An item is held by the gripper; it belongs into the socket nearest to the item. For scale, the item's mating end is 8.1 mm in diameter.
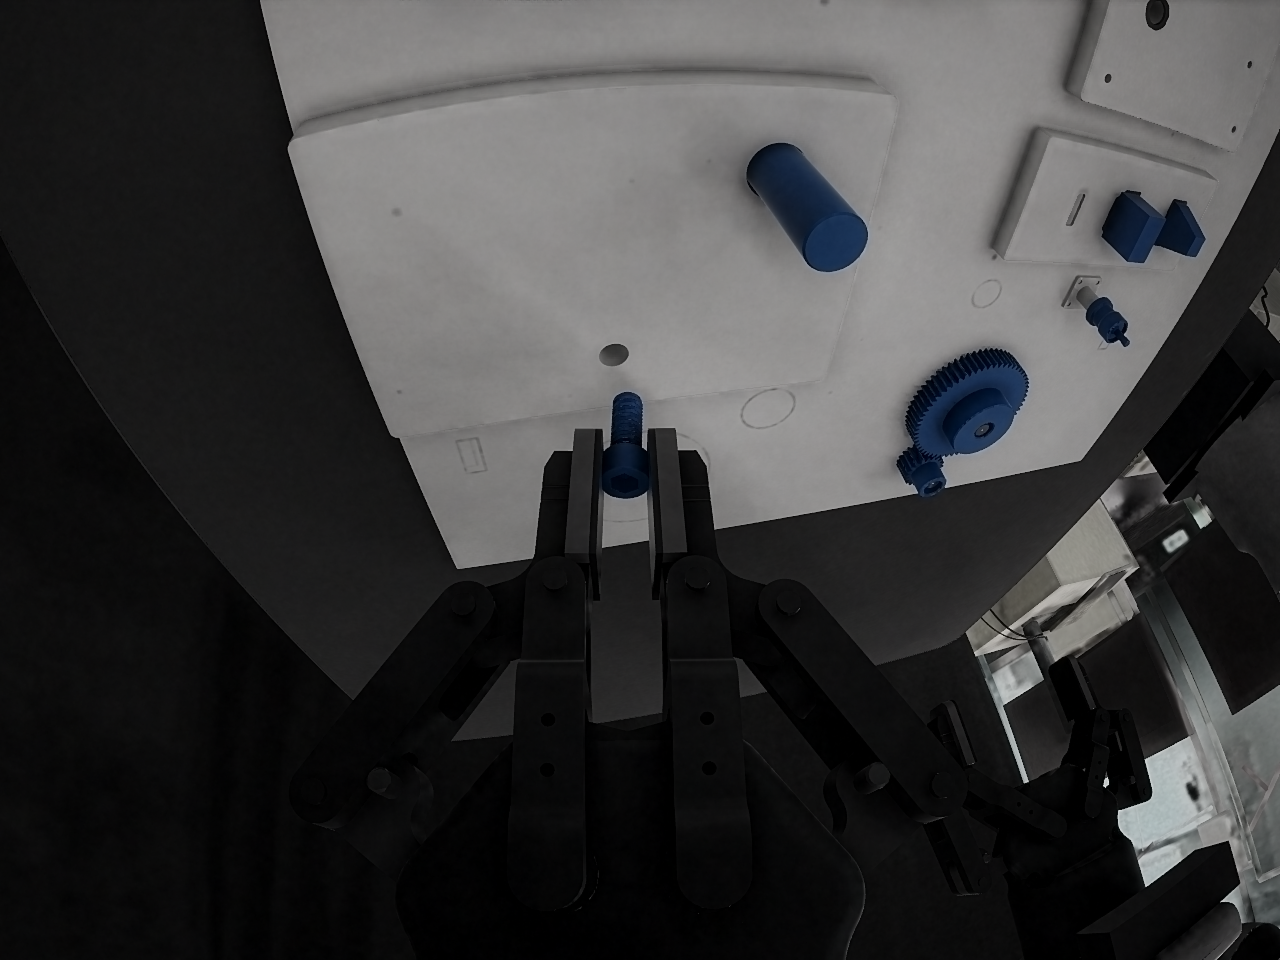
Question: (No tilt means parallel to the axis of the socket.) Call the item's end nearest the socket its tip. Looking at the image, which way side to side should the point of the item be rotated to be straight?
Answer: Left
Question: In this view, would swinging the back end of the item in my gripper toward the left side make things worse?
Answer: Yes
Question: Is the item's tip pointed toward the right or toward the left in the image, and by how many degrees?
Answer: Toward the right, 11°
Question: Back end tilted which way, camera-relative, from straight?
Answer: Toward the camera.
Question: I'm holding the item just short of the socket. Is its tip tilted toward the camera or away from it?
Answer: Away from the camera.
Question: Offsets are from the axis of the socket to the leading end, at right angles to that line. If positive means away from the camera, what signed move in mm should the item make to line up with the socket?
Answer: +4.2 mm
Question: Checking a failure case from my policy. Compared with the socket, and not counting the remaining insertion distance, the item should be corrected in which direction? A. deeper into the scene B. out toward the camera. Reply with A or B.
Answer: A
